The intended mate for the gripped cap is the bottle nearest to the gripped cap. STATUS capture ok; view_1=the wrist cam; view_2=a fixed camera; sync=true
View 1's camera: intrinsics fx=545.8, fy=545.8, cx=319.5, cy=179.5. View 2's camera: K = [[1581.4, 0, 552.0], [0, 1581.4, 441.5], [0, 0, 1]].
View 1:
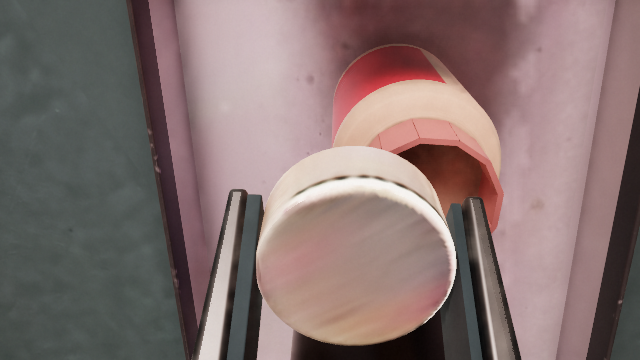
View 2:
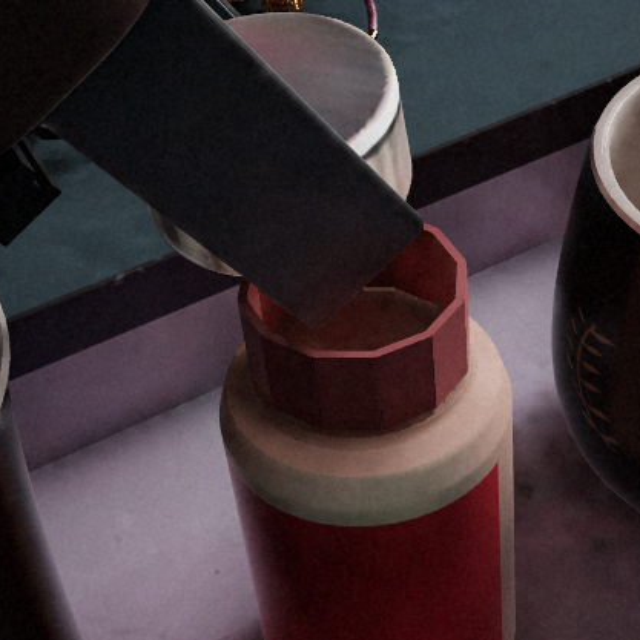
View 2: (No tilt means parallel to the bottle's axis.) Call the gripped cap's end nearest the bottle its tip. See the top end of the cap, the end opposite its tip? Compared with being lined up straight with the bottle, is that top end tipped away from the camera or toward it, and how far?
Toward the camera, 3 degrees.
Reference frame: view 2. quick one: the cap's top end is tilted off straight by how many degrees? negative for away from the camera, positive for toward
+3°
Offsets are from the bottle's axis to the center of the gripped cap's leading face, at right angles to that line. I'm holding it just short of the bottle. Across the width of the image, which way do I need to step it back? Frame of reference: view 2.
To the right.
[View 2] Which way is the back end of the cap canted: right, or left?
It's canted left.
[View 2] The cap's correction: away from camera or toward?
Toward the camera.
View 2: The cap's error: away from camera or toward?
Away from the camera.
